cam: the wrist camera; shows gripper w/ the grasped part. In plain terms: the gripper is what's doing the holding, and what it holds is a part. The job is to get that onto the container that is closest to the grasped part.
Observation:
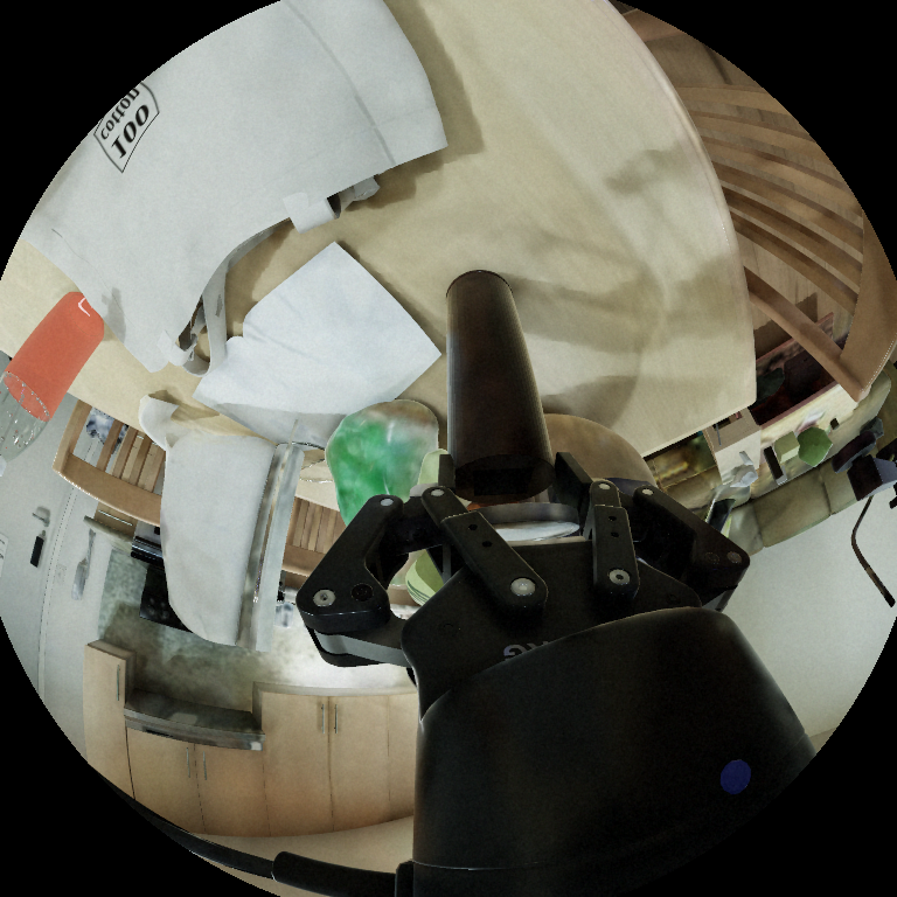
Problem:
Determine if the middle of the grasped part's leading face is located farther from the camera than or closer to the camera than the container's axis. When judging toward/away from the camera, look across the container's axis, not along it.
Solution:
closer
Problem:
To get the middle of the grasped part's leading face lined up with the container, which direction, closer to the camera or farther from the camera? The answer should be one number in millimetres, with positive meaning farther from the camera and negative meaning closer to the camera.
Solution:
+9.3
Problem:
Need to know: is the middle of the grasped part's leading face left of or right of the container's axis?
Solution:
right
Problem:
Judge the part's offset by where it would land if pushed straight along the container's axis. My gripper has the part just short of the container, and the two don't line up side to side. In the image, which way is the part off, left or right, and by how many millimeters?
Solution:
Right, 4.3 mm
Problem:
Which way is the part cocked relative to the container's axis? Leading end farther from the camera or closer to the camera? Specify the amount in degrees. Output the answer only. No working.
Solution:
closer, 8°
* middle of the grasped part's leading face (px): (514, 519)
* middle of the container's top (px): (502, 482)
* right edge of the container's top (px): (556, 476)
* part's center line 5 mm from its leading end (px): (515, 530)
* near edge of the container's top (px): (498, 454)
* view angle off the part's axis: 78°
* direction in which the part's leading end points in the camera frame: [0.00, -0.91, 0.42]
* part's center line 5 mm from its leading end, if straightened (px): (515, 530)
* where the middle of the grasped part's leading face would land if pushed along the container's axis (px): (510, 473)
